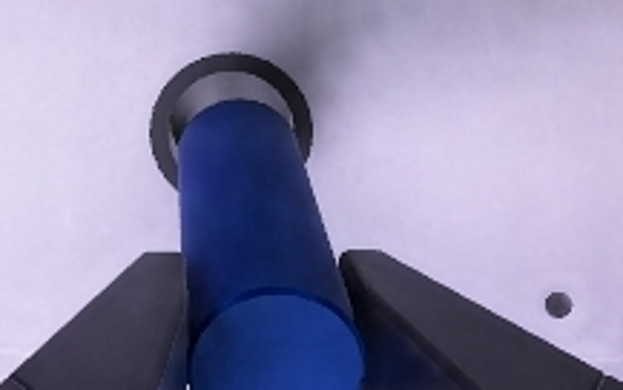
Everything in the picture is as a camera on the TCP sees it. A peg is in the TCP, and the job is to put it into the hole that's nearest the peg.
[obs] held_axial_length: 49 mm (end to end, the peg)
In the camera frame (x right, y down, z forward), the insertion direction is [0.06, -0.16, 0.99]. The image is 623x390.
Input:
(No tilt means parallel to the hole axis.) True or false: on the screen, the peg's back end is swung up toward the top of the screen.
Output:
False

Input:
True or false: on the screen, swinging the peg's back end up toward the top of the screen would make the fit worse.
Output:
False

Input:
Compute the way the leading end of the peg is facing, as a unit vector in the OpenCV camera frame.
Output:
[0.01, -0.30, 0.95]

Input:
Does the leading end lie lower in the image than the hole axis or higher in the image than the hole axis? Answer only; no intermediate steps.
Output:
Lower

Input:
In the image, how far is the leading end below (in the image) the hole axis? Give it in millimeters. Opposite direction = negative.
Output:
2

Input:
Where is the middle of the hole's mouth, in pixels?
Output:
(230, 132)

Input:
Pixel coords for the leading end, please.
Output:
(237, 154)

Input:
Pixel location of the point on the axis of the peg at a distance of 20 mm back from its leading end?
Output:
(249, 221)

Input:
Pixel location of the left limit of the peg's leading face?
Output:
(177, 154)

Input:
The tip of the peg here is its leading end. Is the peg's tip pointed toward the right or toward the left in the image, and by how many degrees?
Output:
Toward the left, 3°

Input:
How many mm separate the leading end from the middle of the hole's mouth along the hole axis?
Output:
Can't tell exactly when looking along the axis: about 0 to 14 mm. A side view would help.

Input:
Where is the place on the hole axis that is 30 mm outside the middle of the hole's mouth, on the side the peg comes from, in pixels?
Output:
(236, 197)
